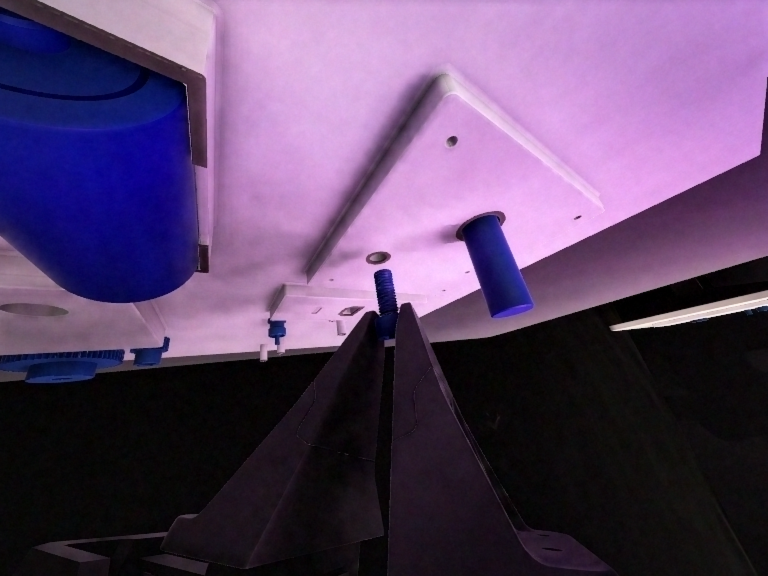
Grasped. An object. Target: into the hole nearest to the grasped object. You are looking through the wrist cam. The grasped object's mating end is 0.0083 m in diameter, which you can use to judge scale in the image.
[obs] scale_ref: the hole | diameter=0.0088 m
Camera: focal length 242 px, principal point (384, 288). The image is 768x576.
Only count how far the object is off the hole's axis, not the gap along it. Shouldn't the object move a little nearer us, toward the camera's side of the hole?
No
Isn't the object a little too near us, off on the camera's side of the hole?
Yes
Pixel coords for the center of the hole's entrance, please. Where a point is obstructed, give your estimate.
(378, 258)
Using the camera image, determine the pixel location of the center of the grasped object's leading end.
(382, 273)
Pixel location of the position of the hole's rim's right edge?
(387, 256)
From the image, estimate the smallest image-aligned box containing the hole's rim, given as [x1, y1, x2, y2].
[369, 253, 387, 262]
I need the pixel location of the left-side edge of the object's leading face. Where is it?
(373, 274)
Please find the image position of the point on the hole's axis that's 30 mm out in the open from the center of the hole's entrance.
(389, 316)
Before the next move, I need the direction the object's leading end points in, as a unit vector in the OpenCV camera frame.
[-0.16, -0.93, 0.34]
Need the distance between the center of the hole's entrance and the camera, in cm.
12.1 cm
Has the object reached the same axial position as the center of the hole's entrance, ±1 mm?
no
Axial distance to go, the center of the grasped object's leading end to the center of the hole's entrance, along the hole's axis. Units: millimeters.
12.7 mm
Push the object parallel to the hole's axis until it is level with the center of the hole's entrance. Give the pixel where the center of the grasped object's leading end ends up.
(378, 248)
